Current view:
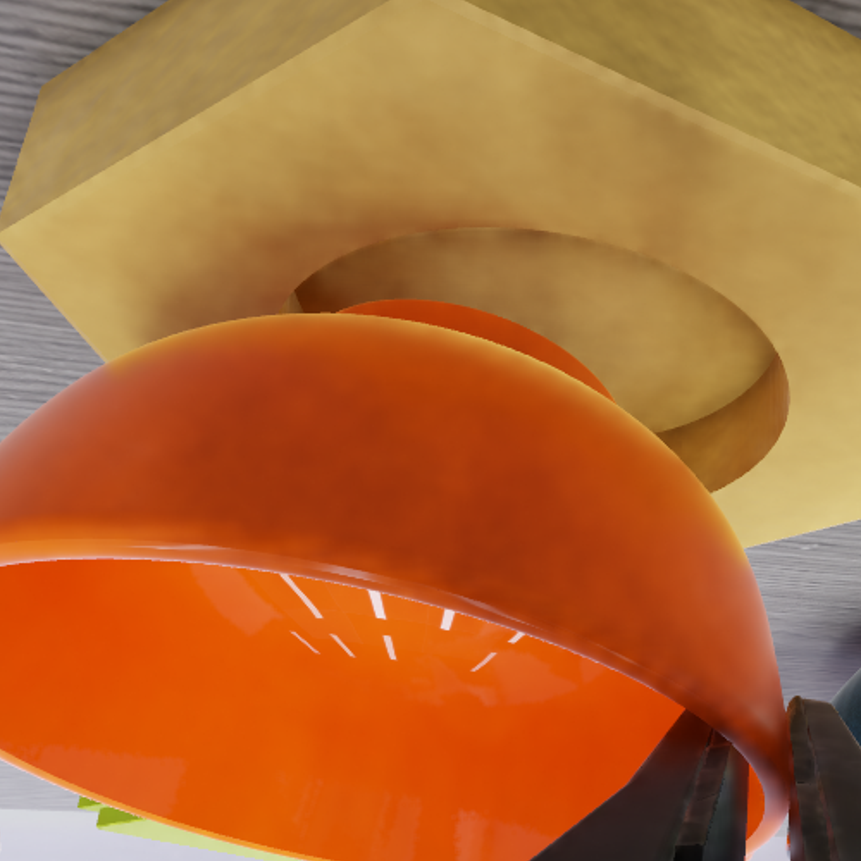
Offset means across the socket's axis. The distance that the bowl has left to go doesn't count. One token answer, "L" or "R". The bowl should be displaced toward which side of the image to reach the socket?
R
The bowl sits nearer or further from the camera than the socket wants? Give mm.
Nearer, 1.3 mm.
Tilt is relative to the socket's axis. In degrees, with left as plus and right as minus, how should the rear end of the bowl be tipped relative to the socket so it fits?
-7°
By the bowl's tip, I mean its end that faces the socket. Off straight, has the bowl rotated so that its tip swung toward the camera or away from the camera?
Away from the camera
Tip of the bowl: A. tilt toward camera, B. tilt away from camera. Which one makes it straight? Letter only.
A
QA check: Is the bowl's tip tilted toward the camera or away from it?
The tip is tilted 5° away from the camera.
